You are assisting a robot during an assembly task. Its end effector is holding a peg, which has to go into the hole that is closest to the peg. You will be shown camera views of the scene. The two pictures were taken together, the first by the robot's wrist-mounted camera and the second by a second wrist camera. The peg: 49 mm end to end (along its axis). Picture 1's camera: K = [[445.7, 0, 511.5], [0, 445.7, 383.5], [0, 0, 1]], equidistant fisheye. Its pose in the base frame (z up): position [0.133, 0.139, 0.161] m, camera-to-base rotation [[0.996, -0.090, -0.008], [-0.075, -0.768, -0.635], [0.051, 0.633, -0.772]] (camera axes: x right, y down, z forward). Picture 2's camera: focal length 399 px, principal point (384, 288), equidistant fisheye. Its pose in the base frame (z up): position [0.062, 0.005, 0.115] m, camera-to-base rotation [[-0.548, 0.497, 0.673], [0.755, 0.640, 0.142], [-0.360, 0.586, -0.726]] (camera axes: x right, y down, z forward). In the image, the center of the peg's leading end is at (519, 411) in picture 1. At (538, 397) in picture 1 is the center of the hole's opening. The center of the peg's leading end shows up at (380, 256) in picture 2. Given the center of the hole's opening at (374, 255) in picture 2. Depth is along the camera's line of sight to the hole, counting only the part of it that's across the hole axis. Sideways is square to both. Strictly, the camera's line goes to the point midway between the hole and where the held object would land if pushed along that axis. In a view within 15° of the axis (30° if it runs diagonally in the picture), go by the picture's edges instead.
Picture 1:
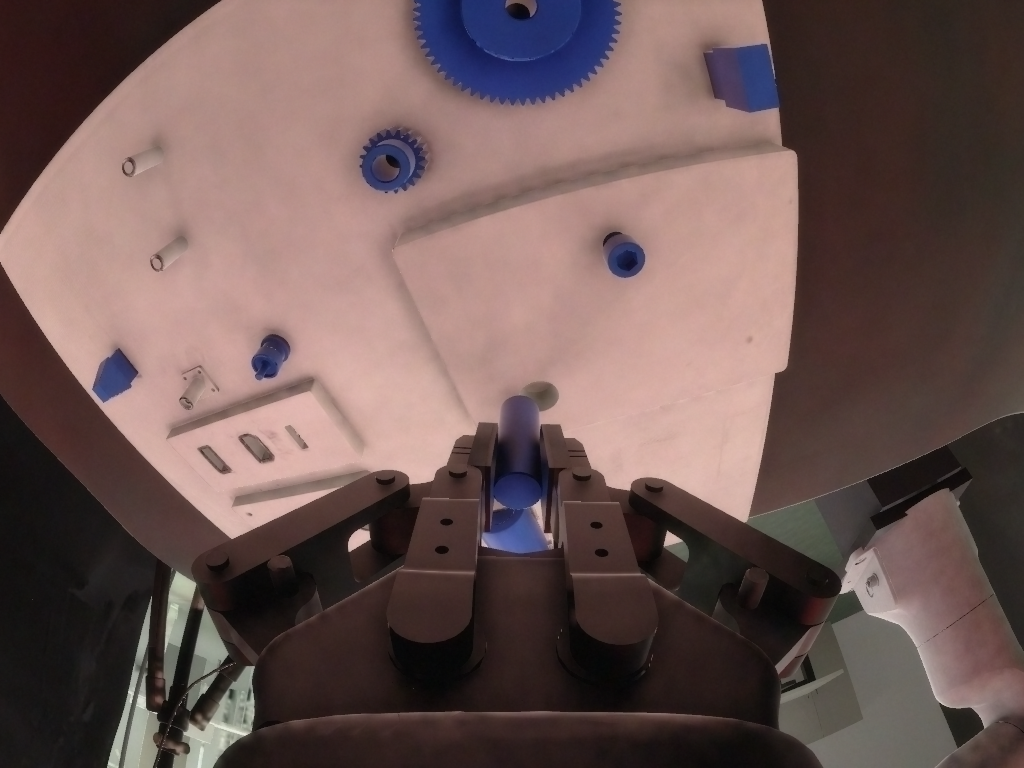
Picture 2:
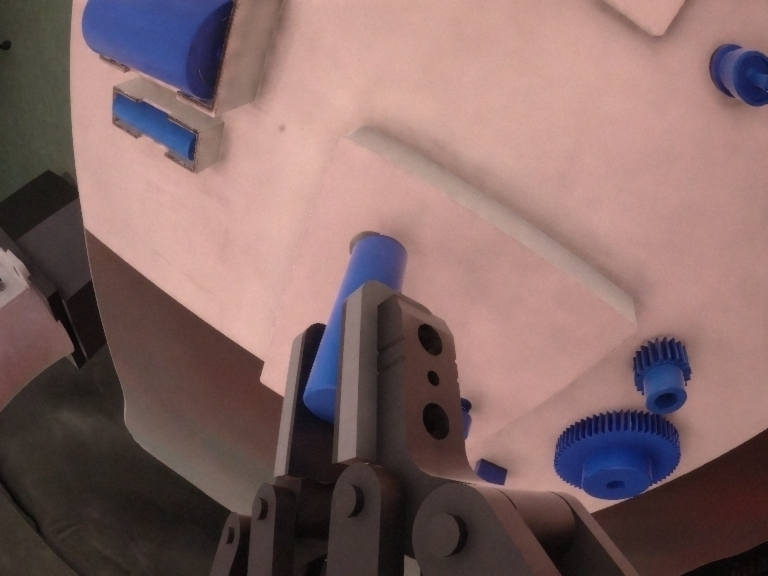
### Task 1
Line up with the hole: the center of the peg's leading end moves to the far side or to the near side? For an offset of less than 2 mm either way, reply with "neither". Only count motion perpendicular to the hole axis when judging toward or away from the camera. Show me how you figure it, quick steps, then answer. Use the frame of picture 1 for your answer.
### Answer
Picture 1: leading end at (519, 411), hole at (538, 397)
Picture 2: leading end at (380, 256), hole at (374, 255)
Let g be the gap along the axis, d the offset away from picture 1's camera, and s the offset to the right in picture 1
s ≈ -8.7 mm
In picture 1 it looks 4.8 mm out along the axis: 0.66 g + 0.75 d + 0.03 s = 4.8
In picture 2 it looks 1.6 mm across the axis (right is positive): -1.0 d - 0.07 s = 1.6
Solving: g = 8.8 mm, d = -1.0 mm
=> neither
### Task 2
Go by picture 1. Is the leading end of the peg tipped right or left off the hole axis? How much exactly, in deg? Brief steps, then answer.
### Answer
Leading end at (519, 411)
30 mm back along its center line: (518, 455)
If it were straight, that would be at (524, 468)
The difference has a component of 4.5 px left
At about 2.82 px/mm, that's 4.5 / 2.82 = 1.6 mm
Its rear end leans asin(1.6 / 30) = 3° that way, so its leading end points right
=> right, 3°
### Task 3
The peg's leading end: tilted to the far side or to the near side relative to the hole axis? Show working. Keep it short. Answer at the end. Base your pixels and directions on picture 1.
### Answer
Leading end at (519, 411)
30 mm back along its center line: (518, 455)
If it were straight, that would be at (524, 468)
The difference has a component of 11.7 px to the near side
At about 1.82 px/mm, that's 11.7 / 1.82 = 6.4 mm
Its rear end leans asin(6.4 / 30) = 12° that way, so its leading end points to the far side
=> far side
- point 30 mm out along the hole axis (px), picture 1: (546, 449)
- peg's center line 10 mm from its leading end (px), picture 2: (374, 279)
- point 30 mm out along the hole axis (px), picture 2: (330, 316)
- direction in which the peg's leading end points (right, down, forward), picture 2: [0.16, -0.68, 0.72]
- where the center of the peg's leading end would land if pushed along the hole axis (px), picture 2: (391, 240)
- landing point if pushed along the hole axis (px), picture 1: (518, 397)
